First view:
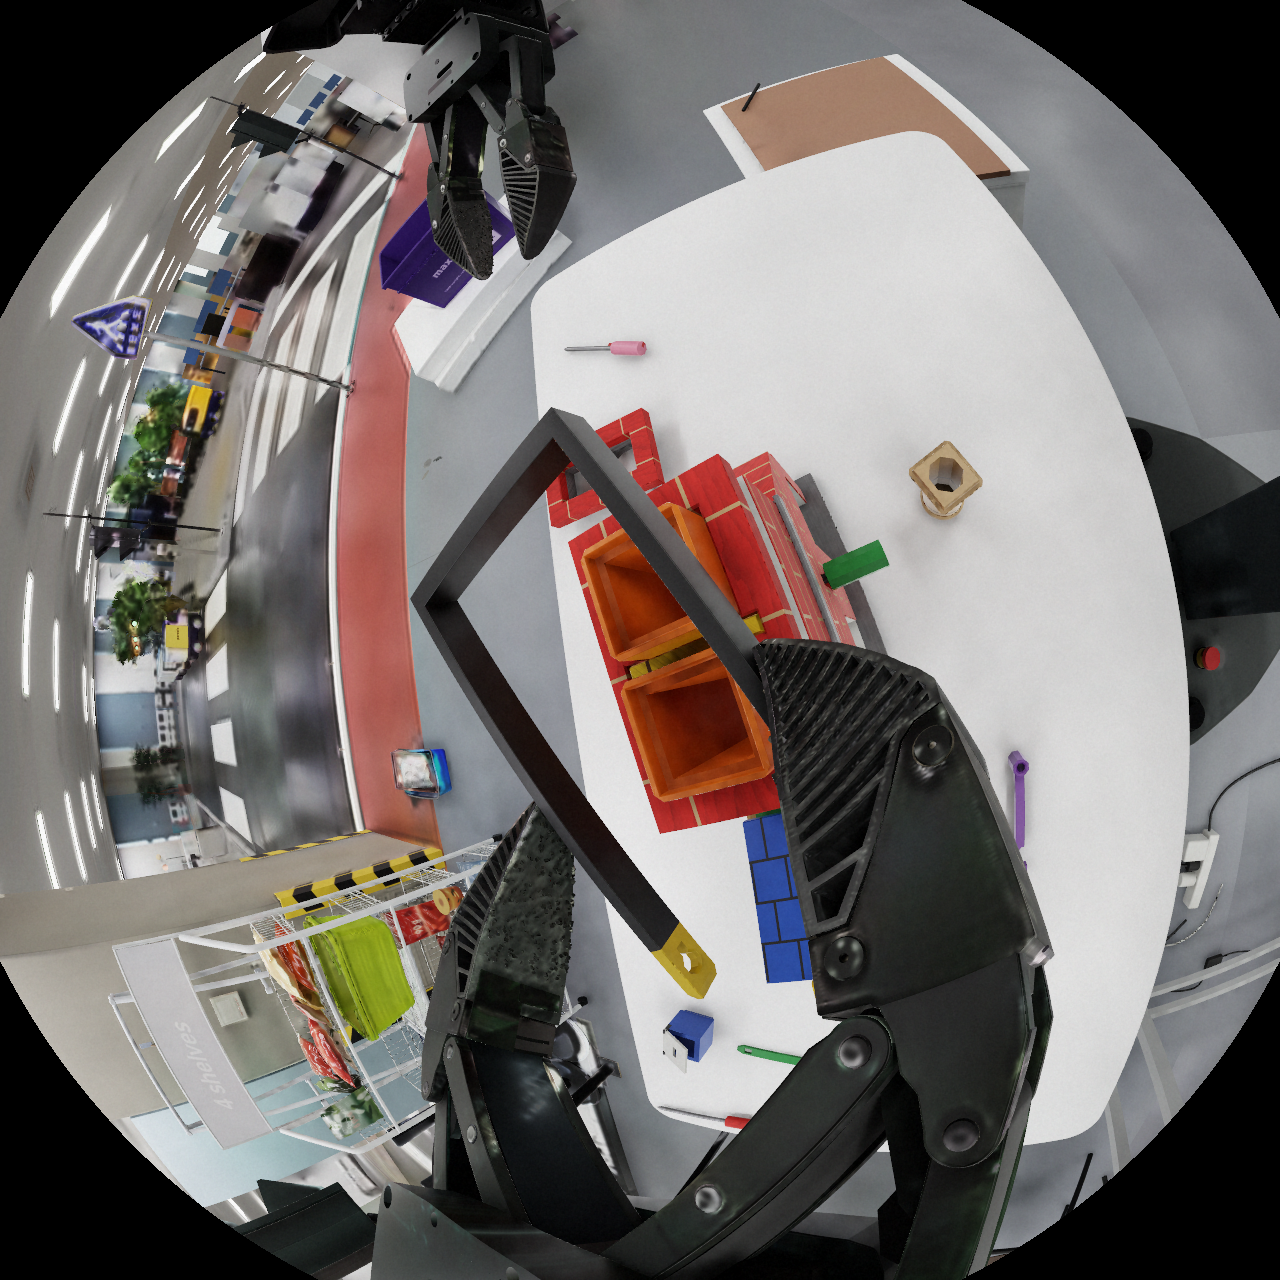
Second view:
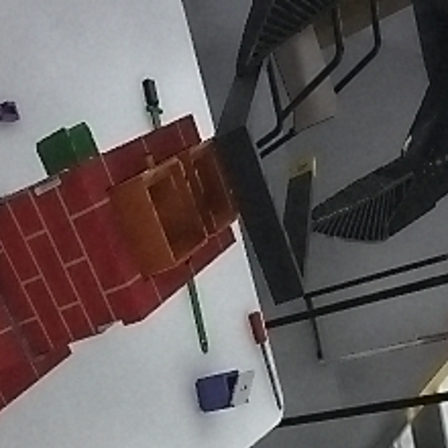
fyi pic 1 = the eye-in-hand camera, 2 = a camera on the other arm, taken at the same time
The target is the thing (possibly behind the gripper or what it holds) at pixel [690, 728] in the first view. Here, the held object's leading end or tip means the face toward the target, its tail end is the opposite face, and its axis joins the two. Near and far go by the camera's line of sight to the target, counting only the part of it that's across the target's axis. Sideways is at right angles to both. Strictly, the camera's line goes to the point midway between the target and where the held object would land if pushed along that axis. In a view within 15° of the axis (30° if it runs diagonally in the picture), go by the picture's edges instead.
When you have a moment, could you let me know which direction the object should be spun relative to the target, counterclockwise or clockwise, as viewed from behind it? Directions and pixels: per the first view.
Clockwise
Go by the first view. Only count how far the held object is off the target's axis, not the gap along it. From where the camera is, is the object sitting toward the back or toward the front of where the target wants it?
front
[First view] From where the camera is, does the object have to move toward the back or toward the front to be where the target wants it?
back
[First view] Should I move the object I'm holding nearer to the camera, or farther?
I should move it farther.
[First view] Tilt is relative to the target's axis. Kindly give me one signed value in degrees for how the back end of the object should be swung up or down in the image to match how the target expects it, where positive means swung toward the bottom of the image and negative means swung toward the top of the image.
-11°
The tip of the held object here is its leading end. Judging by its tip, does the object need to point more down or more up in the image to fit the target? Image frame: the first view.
down
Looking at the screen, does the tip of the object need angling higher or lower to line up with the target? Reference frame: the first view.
Lower
